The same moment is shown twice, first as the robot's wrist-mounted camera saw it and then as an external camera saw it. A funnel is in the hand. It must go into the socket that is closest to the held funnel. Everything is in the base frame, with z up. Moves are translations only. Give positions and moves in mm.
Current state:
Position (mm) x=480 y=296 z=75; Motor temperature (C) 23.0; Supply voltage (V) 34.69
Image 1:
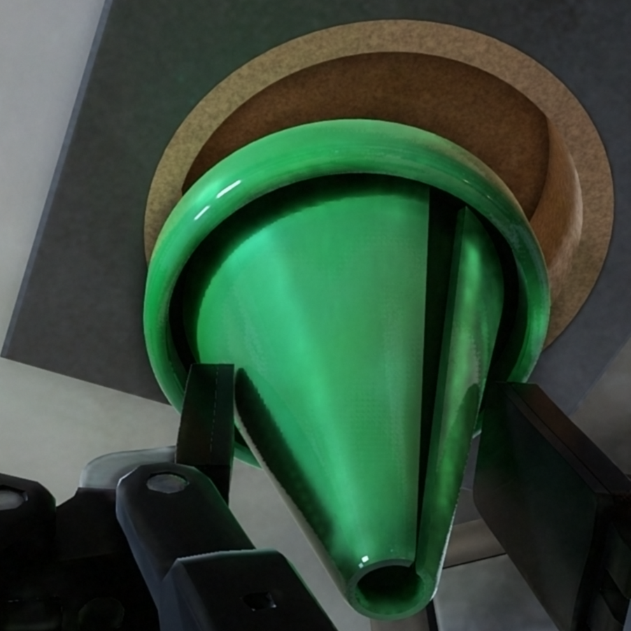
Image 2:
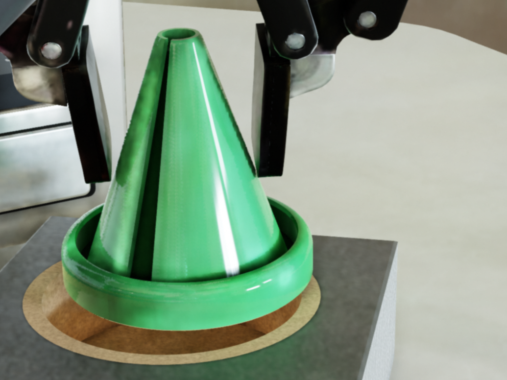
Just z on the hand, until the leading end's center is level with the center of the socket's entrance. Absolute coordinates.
x=480 y=296 z=73

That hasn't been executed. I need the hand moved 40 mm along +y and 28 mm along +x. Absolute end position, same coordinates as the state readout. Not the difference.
x=508 y=336 z=75
